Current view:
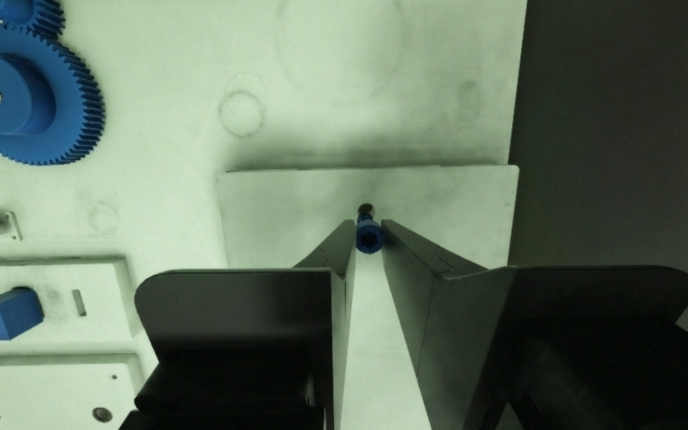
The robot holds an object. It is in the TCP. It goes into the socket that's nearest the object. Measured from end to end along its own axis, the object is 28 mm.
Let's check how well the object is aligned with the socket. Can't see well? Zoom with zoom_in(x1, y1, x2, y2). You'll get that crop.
zoom_in(300, 160, 400, 260)
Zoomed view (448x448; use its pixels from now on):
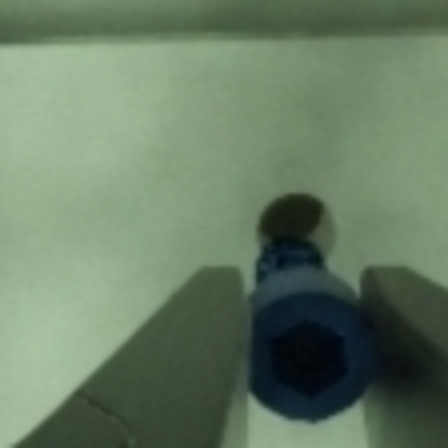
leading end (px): [289, 269]
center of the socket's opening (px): [297, 232]
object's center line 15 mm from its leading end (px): [298, 312]
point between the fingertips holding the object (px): [285, 319]
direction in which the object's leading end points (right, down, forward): [0.02, -0.26, 0.96]
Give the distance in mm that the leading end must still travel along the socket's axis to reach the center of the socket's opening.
Can't tell exactly when looking along the axis: probably 0 to 13 mm. A side view would settle it.
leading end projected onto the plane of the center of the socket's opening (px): [286, 259]
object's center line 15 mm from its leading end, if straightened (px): [302, 307]
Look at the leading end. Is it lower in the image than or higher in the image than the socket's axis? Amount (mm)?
3.2 mm lower
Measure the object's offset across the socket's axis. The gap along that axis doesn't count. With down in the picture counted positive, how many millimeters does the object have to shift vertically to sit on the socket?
-3.2 mm
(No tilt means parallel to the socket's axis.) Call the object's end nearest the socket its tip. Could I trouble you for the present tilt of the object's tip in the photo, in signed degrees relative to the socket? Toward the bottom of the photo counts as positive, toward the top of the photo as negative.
-1.9°
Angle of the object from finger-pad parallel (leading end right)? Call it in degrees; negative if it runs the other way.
2.0
